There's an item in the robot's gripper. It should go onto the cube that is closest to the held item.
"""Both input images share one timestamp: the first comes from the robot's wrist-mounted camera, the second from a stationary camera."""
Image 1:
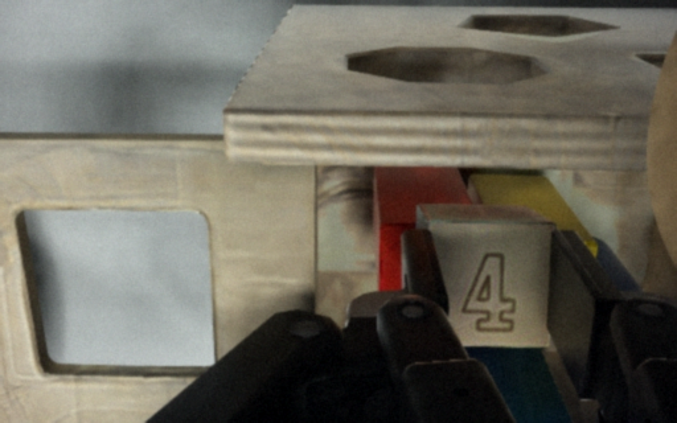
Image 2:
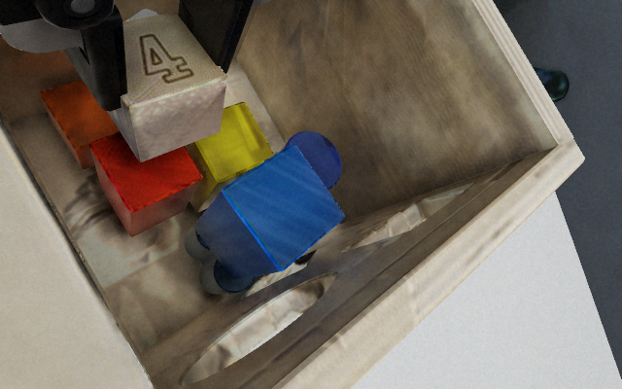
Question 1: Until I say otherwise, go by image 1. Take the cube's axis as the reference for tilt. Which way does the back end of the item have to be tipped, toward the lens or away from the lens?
Away from the lens
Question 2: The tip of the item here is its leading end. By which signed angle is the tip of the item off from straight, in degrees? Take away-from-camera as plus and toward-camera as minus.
+13°
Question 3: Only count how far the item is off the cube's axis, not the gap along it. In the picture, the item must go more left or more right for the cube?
More left
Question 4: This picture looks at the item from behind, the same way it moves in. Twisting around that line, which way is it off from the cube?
Clockwise.
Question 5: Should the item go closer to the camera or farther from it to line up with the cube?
Farther
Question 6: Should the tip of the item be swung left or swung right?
It should be swung right.
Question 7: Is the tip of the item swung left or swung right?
It's swung left.
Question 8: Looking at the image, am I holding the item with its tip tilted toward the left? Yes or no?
Yes
